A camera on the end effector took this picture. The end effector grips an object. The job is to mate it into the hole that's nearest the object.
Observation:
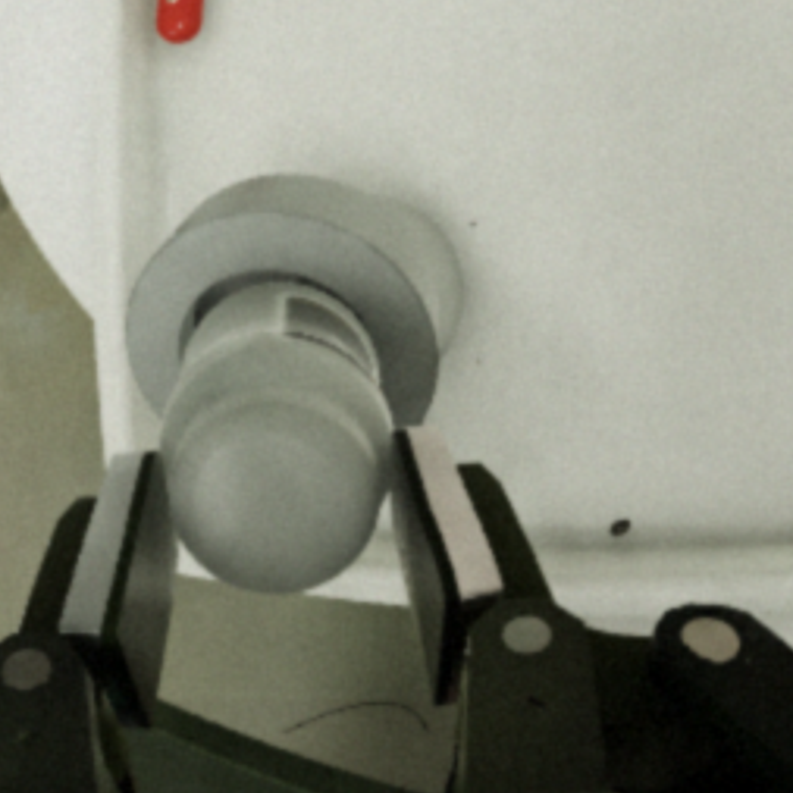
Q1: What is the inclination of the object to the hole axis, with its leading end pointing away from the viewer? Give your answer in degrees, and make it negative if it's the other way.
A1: 21
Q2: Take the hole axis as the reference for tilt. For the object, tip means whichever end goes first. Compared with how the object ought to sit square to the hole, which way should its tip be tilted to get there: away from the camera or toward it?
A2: Toward it
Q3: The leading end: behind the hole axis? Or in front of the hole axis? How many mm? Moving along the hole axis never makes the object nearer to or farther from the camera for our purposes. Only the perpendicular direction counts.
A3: In front, 2.5 mm
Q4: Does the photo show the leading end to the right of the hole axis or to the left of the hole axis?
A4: Right
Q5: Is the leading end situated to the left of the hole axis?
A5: No
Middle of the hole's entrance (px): [275, 363]
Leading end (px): [280, 379]
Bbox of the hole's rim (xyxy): [178, 270, 377, 443]
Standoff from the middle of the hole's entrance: 9.2 mm
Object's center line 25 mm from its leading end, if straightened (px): [256, 448]
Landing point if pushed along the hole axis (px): [288, 358]
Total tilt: 22 deg
